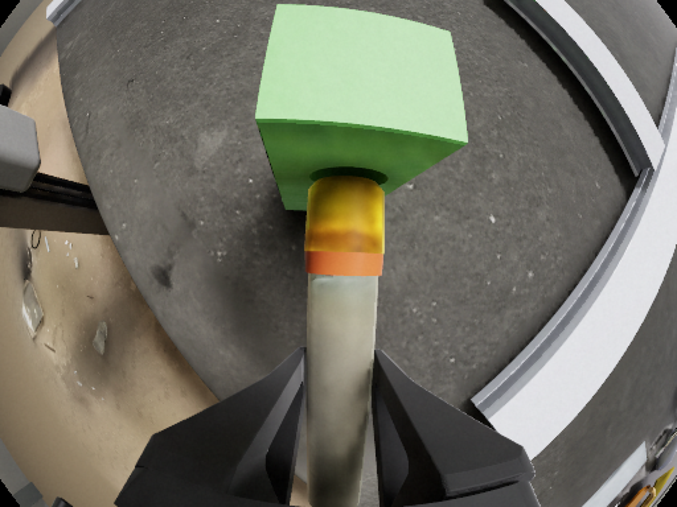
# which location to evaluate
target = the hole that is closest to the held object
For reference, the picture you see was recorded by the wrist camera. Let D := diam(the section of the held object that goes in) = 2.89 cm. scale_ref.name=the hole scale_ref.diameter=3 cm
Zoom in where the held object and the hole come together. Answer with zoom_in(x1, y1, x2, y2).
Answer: zoom_in(140, 120, 480, 460)
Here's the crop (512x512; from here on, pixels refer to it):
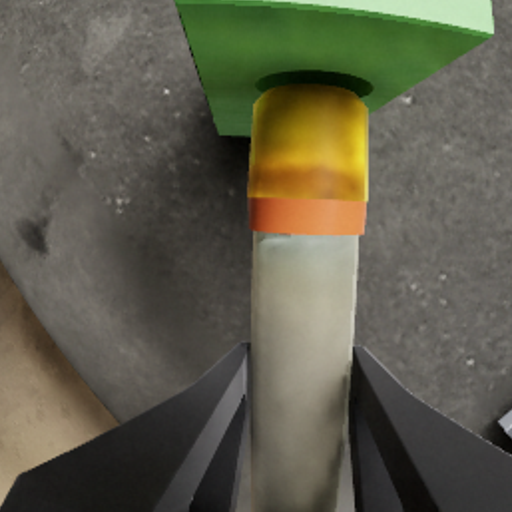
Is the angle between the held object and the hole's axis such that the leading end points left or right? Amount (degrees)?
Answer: right, 0.2 degrees
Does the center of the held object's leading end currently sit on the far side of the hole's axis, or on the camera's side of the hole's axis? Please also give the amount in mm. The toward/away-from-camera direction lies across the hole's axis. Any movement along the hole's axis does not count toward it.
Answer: camera's side, 2 mm
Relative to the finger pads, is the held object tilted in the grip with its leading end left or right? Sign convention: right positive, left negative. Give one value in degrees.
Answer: 0.3
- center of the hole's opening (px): [314, 88]
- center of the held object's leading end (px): [310, 97]
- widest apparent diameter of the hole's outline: 119 px
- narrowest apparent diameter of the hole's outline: 32 px
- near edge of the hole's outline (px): [315, 70]
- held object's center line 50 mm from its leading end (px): [303, 299]
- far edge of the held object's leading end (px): [310, 109]
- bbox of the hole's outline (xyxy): [254, 70, 373, 102]
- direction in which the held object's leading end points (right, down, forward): [0.04, -1.00, 0.01]
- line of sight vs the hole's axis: 74.6 degrees
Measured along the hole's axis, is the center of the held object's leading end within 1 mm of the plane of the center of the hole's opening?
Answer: no
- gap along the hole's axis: 3 mm
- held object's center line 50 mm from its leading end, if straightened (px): [304, 299]
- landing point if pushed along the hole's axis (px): [311, 86]
